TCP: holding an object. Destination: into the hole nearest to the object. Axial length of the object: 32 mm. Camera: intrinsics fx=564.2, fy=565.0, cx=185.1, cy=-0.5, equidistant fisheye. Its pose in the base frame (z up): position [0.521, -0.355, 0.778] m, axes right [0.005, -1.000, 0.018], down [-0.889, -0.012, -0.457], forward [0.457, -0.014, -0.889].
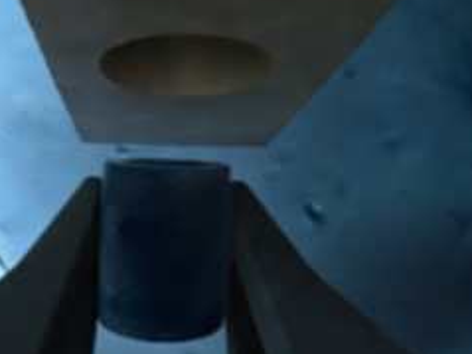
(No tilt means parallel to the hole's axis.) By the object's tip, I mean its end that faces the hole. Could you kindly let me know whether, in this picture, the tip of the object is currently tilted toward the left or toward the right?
The tip is tilted toward the right.

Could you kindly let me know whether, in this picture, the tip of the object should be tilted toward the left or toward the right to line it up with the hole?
The tip should be tilted toward the left.

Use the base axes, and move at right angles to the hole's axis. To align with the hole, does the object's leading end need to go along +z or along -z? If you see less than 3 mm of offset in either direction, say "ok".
+z

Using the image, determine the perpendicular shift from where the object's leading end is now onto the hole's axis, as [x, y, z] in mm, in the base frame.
[0.0, -3.4, 19.5]

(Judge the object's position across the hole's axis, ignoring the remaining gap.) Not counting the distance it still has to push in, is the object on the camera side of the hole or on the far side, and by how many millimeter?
On the far side, 20 mm.

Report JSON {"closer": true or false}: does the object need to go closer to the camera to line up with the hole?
{"closer": true}

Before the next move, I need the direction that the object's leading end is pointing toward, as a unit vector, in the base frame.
[0.97, -0.03, 0.26]

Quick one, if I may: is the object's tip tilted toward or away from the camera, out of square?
Toward

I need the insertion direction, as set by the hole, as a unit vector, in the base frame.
[1.00, 0.00, 0.00]

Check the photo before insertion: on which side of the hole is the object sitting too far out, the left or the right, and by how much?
The left, 3 mm

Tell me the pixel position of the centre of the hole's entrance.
[187, 69]

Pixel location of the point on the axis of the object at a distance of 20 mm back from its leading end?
[162, 265]

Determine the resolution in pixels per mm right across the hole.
6.2

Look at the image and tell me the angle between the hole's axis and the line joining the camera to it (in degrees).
70

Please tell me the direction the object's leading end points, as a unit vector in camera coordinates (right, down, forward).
[0.04, -0.98, 0.21]

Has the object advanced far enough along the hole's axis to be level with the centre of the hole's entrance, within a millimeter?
no

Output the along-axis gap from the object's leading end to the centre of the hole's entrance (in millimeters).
12

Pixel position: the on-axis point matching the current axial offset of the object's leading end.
[187, 139]

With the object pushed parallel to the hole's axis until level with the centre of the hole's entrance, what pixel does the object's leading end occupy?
[167, 104]
